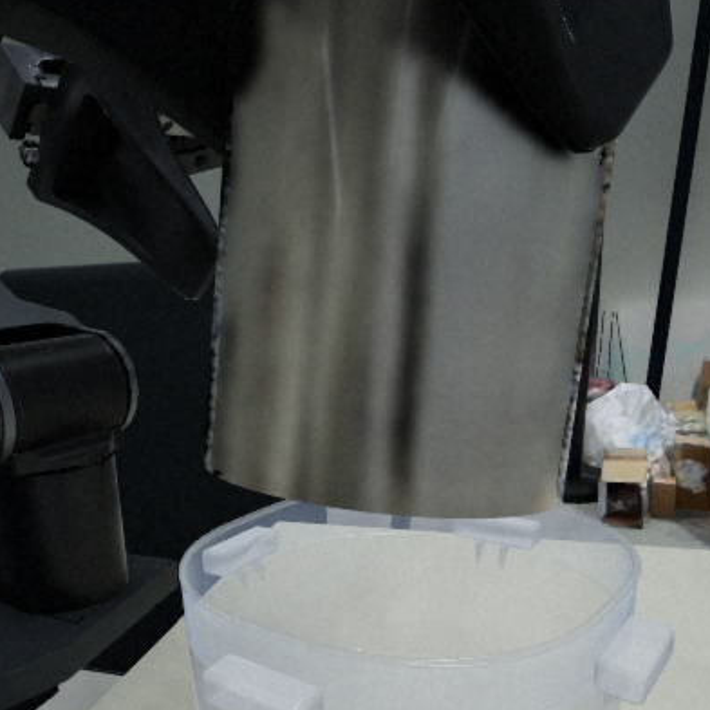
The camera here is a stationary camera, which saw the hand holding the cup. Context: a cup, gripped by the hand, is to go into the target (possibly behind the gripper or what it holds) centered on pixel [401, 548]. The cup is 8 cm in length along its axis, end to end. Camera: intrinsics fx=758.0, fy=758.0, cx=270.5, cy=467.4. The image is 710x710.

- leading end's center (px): (377, 472)
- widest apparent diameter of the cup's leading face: 360 px
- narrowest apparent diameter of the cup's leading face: 67 px
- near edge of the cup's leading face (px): (377, 513)
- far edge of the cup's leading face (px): (377, 446)
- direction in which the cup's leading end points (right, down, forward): [-0.08, 0.98, 0.19]
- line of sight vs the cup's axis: 80 degrees
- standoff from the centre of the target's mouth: 10.9 mm
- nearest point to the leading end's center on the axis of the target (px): (401, 491)
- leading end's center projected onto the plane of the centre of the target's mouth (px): (378, 524)
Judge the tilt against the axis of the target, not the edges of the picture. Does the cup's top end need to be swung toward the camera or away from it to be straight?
The top end needs to be swung toward the camera.
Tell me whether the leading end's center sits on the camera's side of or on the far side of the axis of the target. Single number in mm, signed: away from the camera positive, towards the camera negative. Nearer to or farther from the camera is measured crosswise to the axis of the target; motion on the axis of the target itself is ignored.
12.9
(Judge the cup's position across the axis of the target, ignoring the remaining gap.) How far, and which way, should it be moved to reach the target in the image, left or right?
4.5 mm right
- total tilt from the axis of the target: 9 degrees
